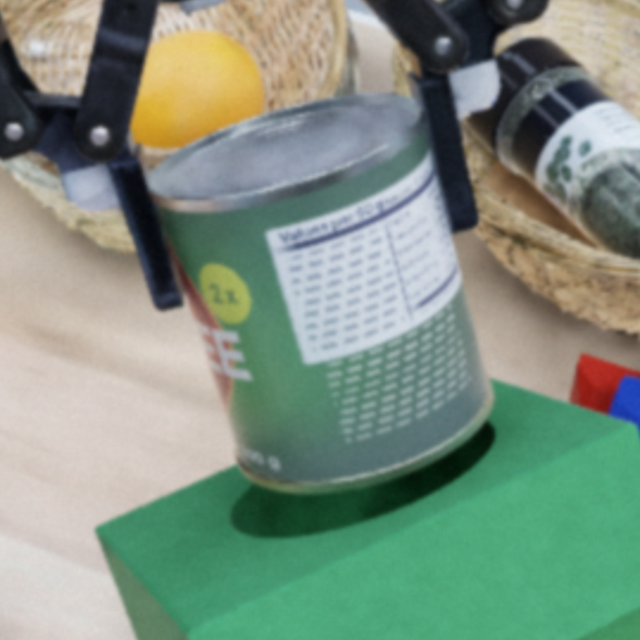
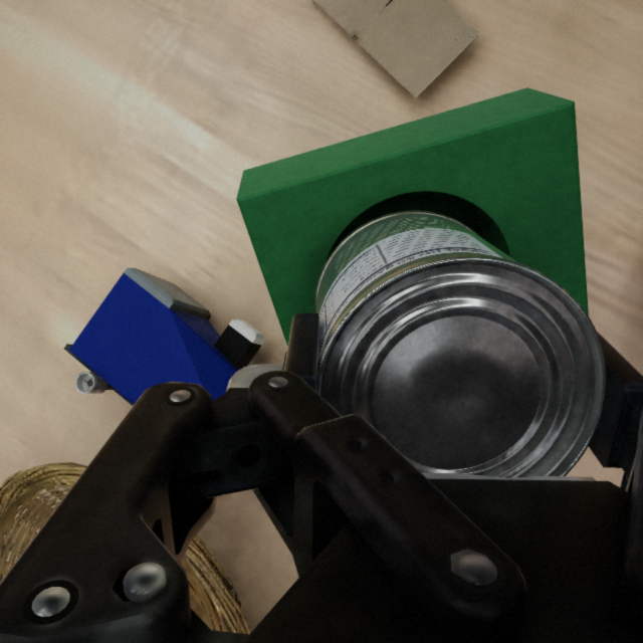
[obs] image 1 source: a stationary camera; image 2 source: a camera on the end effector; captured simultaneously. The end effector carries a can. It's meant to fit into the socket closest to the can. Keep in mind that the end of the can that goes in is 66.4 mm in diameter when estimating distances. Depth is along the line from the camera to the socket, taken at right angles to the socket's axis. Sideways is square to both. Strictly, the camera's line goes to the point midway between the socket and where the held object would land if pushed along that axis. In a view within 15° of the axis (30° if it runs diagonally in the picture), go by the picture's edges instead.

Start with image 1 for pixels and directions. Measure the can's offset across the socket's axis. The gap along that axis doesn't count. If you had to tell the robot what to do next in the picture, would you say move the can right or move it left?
I'd say move it left.
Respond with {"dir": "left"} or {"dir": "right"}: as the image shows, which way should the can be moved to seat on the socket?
{"dir": "left"}
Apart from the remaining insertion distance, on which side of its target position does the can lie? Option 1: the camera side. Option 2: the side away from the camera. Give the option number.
2
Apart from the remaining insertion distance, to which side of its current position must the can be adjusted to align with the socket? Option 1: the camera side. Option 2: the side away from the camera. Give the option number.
1
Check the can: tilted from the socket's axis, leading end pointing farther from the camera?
yes
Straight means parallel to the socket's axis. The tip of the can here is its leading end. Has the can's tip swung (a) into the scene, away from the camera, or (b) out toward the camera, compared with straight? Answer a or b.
a
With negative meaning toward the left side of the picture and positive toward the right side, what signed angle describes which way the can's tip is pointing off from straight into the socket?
-3°
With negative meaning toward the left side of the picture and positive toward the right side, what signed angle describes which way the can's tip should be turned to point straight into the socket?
+3°
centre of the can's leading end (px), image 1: (364,424)
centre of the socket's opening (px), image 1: (361,472)
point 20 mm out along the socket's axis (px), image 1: (336,399)
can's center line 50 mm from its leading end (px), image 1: (312,242)
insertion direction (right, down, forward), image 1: [0.32, 0.93, 0.18]
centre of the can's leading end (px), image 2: (409,305)
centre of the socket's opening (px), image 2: (416,285)
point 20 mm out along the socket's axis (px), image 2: (429,309)
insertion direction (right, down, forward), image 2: [-0.06, -0.46, 0.89]
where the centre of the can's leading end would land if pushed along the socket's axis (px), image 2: (403,293)
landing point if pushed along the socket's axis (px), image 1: (377,463)
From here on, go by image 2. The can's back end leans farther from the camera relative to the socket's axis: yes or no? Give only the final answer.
no
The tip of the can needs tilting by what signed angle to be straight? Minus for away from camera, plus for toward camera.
+9°
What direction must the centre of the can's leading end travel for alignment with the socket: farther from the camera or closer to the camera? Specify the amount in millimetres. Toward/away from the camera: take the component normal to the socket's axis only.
0 mm
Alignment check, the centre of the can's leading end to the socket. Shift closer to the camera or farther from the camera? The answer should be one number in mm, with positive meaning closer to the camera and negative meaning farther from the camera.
0
